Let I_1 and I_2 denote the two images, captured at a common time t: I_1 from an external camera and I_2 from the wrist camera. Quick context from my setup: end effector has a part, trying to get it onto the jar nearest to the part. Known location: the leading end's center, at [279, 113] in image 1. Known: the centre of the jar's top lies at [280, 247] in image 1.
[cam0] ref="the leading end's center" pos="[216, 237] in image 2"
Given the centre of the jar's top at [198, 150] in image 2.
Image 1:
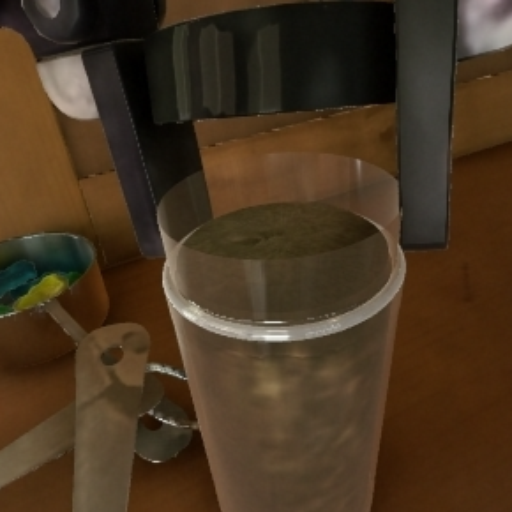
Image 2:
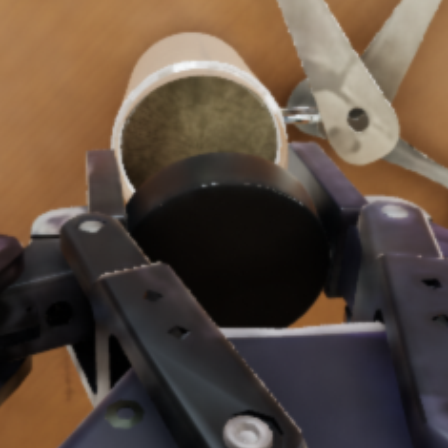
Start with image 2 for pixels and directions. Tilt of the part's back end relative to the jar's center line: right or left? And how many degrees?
1 degree right
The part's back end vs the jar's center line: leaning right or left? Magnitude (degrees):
1 degree right
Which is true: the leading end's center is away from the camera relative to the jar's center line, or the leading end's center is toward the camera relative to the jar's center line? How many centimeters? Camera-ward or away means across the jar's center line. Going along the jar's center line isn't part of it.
1.6 cm away
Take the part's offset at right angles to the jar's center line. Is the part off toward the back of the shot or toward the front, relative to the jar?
Toward the back
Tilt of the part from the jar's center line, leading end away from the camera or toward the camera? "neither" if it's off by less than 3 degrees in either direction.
toward
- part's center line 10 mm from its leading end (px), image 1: [276, 49]
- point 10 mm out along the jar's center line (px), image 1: [277, 194]
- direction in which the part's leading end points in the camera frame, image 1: [0.08, 0.91, 0.40]
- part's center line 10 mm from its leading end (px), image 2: [222, 266]
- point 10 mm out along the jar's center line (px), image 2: [200, 161]
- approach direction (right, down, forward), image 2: [0.08, -0.30, 0.95]
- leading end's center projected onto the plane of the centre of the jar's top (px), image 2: [211, 209]
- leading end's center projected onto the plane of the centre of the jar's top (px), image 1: [284, 208]
